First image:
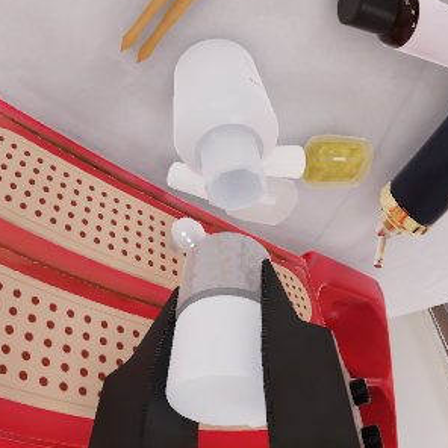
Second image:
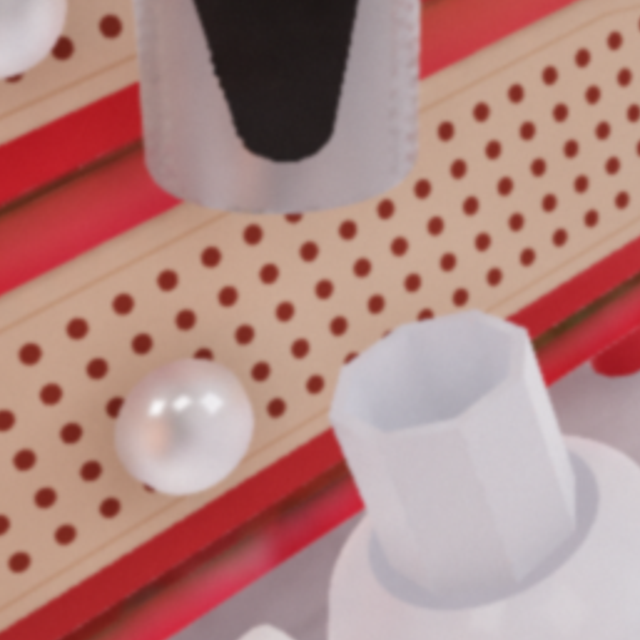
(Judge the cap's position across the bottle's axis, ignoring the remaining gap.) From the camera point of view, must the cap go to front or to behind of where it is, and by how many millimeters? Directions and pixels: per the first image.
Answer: To front, 8.8 mm
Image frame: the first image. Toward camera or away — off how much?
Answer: 8.8 mm away from the camera.
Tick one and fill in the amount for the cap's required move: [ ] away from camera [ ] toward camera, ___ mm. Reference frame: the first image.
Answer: Toward camera, 8.8 mm
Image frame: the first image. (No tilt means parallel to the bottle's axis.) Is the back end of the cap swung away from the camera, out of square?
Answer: No
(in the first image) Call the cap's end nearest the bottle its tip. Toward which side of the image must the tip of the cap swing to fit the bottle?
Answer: Left
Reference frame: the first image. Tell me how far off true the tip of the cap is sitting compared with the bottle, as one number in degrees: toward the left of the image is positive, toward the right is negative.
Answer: -6°
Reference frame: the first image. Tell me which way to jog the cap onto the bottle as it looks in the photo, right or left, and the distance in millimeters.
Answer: Right, 6.3 millimeters
